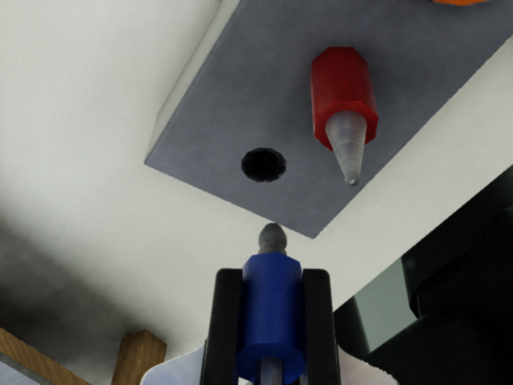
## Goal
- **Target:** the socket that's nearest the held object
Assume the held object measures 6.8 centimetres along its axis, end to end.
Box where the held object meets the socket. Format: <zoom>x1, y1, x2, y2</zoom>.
<zoom>130, 50, 380, 300</zoom>
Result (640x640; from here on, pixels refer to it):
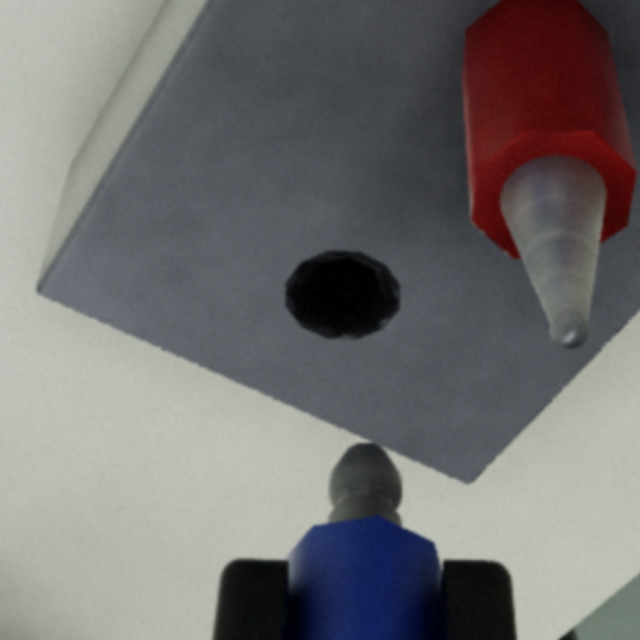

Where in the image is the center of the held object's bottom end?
[365, 457]

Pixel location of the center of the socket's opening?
[342, 296]

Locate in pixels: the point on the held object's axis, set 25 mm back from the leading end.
[362, 626]

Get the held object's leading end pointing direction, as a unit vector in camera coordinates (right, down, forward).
[0.04, -0.61, 0.79]

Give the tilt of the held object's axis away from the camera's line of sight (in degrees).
41.2°

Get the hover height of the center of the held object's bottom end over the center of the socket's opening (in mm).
35.0 mm

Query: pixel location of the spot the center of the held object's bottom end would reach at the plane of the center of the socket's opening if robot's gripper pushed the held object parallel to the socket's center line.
[369, 262]

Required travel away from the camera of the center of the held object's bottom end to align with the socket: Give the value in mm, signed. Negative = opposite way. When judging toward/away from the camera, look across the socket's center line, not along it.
5.7

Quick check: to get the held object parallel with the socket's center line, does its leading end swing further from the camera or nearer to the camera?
Nearer

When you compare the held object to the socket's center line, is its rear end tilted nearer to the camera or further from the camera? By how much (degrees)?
Nearer, 4.6°

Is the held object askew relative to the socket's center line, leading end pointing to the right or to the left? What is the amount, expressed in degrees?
Right, 0.2°
